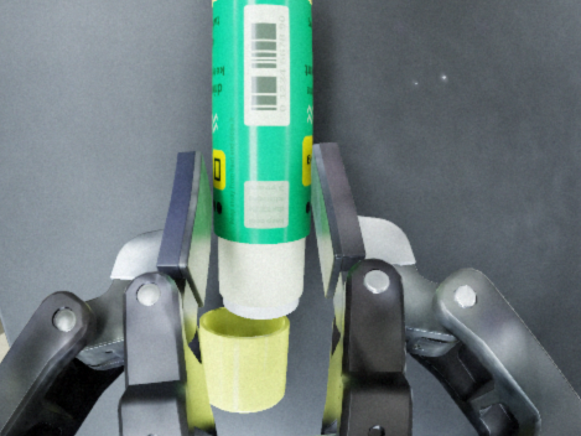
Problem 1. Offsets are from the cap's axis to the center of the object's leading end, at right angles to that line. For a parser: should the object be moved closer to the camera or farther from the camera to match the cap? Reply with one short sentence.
It should be moved farther from the camera.

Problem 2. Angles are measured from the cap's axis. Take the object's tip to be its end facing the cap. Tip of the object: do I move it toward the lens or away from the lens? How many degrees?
Toward the lens, 7°

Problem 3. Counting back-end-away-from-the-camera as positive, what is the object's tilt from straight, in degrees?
-7 degrees

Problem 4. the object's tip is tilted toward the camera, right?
no

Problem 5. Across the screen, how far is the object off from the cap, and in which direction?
5.4 mm to the right
